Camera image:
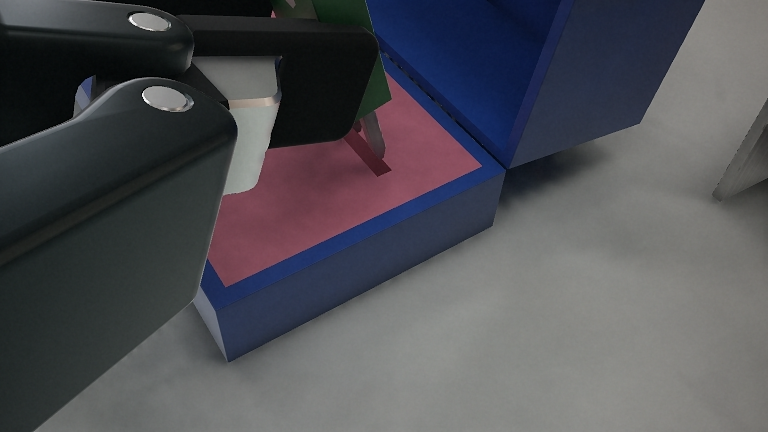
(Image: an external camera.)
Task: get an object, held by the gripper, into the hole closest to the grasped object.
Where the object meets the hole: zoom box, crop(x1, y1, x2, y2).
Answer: crop(220, 0, 490, 270)
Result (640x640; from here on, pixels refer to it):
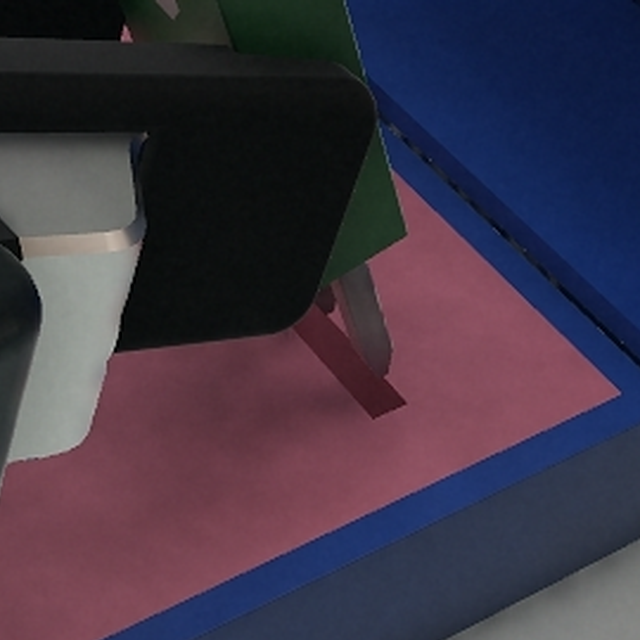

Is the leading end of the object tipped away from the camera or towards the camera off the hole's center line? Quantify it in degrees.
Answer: Away, 8 degrees
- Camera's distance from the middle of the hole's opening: 16.7 cm
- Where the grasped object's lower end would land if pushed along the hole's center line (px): (327, 334)
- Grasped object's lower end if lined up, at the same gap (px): (322, 310)
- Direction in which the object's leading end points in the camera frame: [0.19, 0.53, 0.82]
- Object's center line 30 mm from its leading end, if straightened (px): (333, 44)
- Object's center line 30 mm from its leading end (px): (247, 80)

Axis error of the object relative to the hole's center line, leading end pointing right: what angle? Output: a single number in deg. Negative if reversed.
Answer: +14

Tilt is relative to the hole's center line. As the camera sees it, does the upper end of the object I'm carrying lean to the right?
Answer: No

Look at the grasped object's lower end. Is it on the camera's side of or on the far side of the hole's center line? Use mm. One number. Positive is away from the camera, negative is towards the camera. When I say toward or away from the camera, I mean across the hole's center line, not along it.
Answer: 0

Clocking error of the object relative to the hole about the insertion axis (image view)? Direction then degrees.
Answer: CW 2 deg
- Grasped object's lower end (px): (327, 310)
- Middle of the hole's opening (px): (321, 334)
